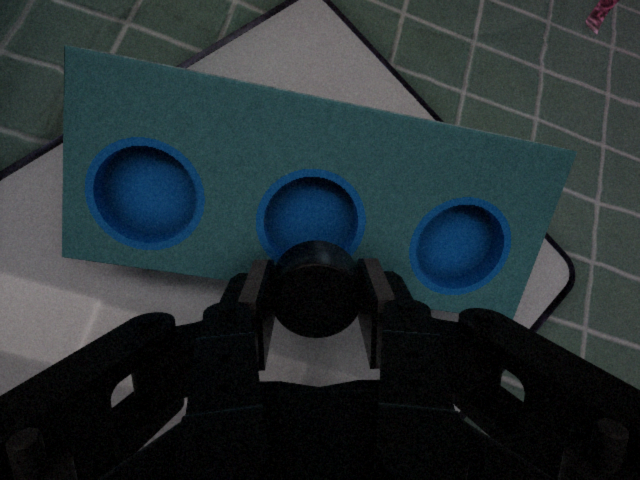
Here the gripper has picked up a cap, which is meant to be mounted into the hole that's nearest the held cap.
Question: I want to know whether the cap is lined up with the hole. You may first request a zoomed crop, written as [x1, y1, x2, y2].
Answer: [170, 120, 480, 430]
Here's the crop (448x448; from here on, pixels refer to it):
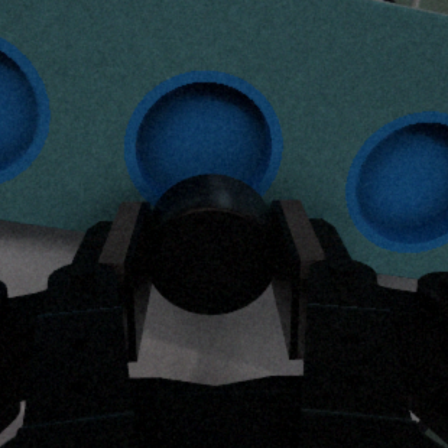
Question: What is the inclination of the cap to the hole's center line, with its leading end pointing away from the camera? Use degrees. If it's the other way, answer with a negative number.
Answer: -4
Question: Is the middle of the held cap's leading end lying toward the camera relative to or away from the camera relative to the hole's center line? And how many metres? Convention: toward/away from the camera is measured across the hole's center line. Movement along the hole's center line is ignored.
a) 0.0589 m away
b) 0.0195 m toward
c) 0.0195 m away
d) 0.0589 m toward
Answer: c
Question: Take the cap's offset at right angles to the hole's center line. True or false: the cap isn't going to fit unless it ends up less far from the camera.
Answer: True
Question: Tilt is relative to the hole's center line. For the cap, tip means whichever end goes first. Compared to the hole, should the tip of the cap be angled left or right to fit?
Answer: Left.
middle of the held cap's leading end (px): [210, 228]
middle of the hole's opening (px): [204, 149]
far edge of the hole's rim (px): [216, 211]
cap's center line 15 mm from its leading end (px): [211, 261]
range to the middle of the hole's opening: 15.7 cm
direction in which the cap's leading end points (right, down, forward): [-0.03, -0.42, 0.91]
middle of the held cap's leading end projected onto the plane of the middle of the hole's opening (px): [209, 222]
